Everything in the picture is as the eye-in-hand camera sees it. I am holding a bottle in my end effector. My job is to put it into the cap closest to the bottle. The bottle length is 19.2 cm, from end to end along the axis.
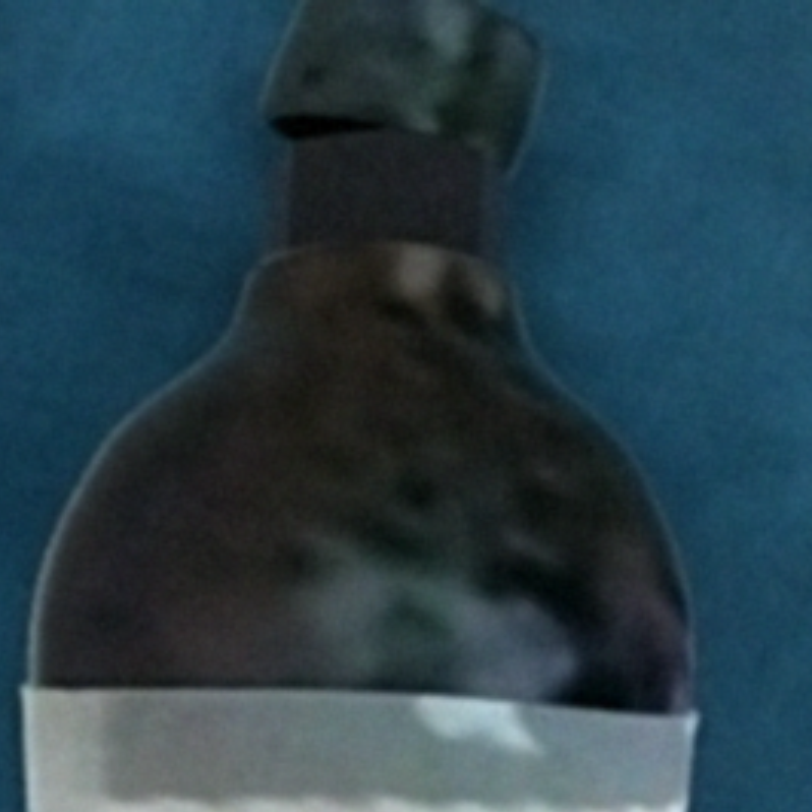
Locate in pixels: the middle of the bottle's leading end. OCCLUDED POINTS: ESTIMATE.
x=387, y=173
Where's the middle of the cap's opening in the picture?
x=383, y=148
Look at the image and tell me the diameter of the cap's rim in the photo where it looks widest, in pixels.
229
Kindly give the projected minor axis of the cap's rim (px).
45
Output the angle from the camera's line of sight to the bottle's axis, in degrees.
66
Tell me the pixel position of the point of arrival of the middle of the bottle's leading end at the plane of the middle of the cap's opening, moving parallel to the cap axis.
x=404, y=124
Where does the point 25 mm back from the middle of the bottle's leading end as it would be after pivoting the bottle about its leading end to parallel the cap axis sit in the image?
x=316, y=392
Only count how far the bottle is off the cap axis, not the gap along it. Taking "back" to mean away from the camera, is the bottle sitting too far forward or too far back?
too far forward
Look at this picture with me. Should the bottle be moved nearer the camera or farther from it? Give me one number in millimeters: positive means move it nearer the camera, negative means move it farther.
-14 mm
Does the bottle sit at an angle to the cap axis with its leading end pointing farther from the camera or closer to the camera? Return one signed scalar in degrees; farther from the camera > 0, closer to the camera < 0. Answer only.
13
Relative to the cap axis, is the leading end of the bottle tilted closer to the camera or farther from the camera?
Farther
